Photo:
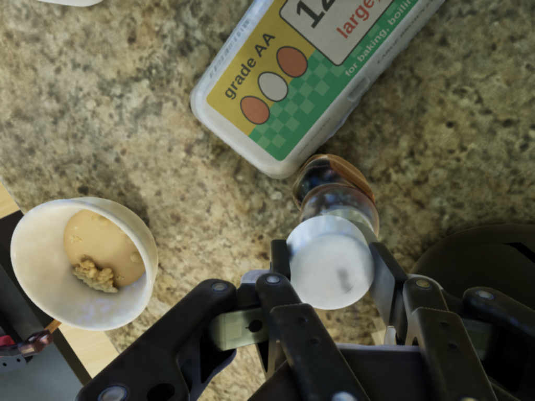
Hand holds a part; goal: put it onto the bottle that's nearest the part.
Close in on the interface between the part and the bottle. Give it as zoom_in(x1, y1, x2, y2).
zoom_in(200, 160, 410, 370)
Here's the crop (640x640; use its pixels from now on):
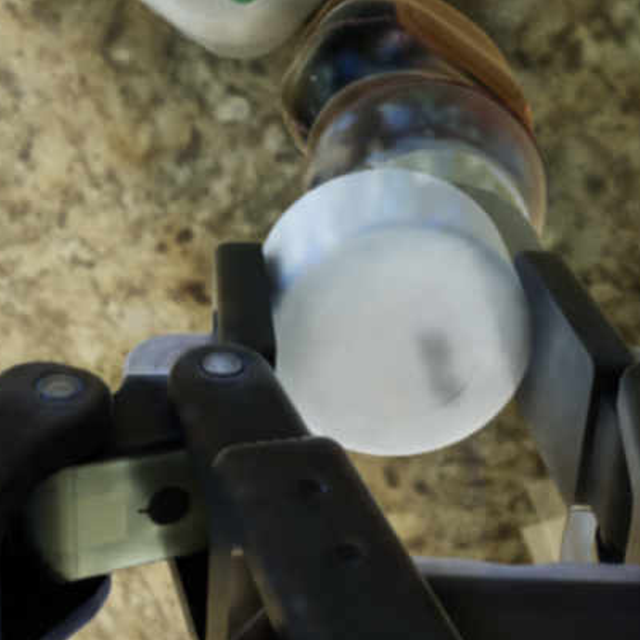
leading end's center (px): (381, 286)
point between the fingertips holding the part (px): (382, 298)
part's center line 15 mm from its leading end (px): (394, 331)
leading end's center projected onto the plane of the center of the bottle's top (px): (376, 243)
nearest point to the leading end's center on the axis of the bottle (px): (452, 319)
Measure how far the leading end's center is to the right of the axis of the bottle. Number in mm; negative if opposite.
-10.3
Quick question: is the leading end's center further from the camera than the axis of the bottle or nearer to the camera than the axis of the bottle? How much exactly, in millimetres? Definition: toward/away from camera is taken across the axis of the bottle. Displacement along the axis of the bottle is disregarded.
nearer, 7.9 mm
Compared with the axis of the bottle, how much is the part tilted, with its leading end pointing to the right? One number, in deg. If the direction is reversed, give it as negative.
-4
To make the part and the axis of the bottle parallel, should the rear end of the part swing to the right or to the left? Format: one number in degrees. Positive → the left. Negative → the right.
4
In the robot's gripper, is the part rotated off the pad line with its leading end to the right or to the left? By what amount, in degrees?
right, 1°
